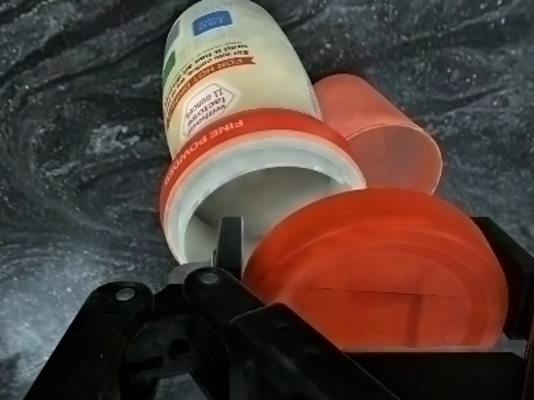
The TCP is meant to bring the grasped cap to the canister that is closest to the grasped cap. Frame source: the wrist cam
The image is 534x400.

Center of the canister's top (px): (274, 240)
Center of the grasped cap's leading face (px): (365, 293)
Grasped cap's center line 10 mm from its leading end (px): (372, 319)
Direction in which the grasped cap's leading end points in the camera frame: [-0.03, -0.52, 0.86]
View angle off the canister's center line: 44°
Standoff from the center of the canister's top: 30.6 mm
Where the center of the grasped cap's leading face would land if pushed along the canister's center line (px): (336, 225)

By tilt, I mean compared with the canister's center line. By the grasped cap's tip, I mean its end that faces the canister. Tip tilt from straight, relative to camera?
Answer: 7° away from the camera.

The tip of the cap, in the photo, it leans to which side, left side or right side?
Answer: right
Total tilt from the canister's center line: 10°
